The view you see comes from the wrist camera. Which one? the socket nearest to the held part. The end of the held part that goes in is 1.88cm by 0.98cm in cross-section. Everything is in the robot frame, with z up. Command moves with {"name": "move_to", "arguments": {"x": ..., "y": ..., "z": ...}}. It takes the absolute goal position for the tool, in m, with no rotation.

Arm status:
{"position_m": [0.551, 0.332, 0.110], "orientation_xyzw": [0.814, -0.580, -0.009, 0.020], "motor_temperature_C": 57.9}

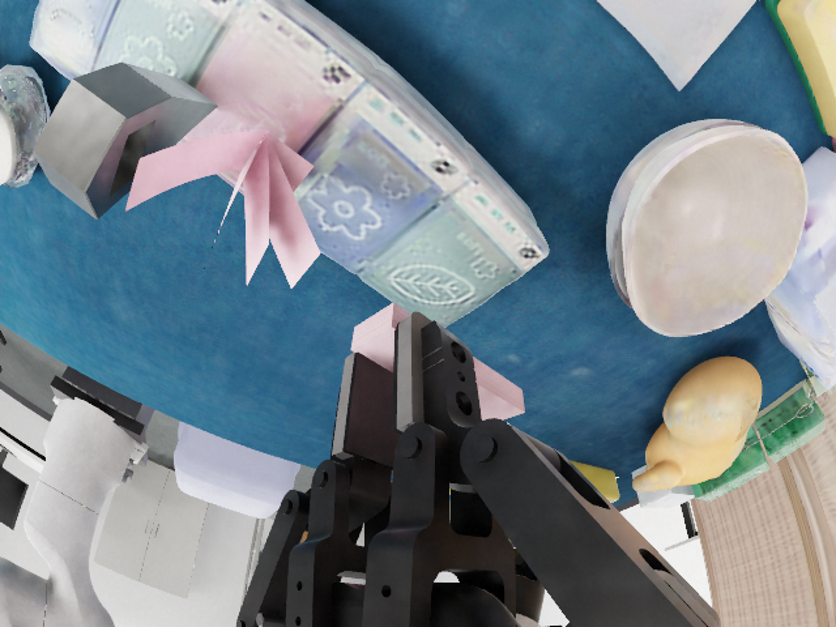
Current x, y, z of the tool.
[0.551, 0.332, 0.110]
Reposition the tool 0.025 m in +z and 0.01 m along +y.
{"name": "move_to", "arguments": {"x": 0.551, "y": 0.342, "z": 0.135}}
